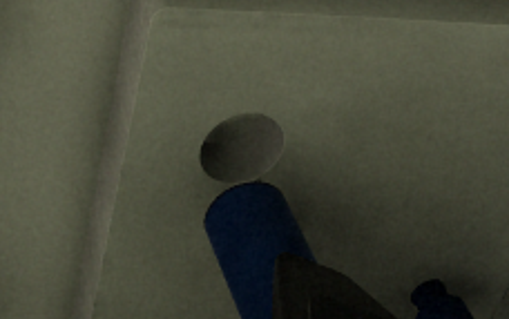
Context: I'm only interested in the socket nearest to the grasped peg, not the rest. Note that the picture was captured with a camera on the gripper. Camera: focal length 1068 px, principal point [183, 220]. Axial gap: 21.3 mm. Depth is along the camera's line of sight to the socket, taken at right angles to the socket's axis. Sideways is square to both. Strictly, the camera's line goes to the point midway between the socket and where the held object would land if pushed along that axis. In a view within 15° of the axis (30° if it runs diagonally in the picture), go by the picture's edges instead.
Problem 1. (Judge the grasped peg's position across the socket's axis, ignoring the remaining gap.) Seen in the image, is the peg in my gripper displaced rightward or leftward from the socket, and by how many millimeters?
Leftward, 5 mm
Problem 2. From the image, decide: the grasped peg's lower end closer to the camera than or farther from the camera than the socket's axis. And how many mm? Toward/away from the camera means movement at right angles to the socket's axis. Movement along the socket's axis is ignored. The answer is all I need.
closer, 5 mm
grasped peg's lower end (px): [244, 213]
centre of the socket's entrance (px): [242, 149]
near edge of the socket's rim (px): [229, 119]
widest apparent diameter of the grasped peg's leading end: 86 px
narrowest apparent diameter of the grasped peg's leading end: 60 px
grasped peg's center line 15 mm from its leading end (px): [270, 269]
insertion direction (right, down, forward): [-0.24, -0.66, 0.71]
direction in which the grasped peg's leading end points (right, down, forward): [-0.25, -0.65, 0.72]
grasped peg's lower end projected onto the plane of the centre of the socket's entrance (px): [214, 142]
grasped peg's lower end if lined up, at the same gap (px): [274, 220]
